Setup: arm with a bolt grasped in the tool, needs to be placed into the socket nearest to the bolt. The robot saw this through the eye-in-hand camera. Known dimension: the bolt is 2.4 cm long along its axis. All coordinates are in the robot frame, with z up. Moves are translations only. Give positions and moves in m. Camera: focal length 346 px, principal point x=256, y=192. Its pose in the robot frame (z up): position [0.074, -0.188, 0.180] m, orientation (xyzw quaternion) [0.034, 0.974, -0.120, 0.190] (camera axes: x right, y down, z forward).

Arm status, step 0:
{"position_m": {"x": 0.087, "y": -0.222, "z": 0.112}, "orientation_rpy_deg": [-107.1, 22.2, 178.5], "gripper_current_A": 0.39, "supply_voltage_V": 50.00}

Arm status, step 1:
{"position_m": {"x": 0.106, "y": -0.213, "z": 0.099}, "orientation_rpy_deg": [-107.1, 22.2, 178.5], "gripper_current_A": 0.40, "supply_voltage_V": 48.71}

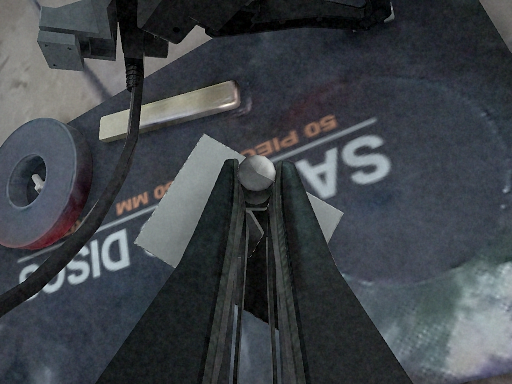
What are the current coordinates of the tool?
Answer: {"x": 0.106, "y": -0.213, "z": 0.099}
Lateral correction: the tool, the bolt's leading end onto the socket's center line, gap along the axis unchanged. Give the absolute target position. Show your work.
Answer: Now at {"x": 0.106, "y": -0.213, "z": 0.099}
Move by {"x": 0.006, "y": 0.011, "z": 0.002}
x: 0.106 + 0.006 = 0.112
y: -0.213 + 0.011 = -0.202
z: 0.099 + 0.002 = 0.101
Answer: {"x": 0.112, "y": -0.202, "z": 0.101}
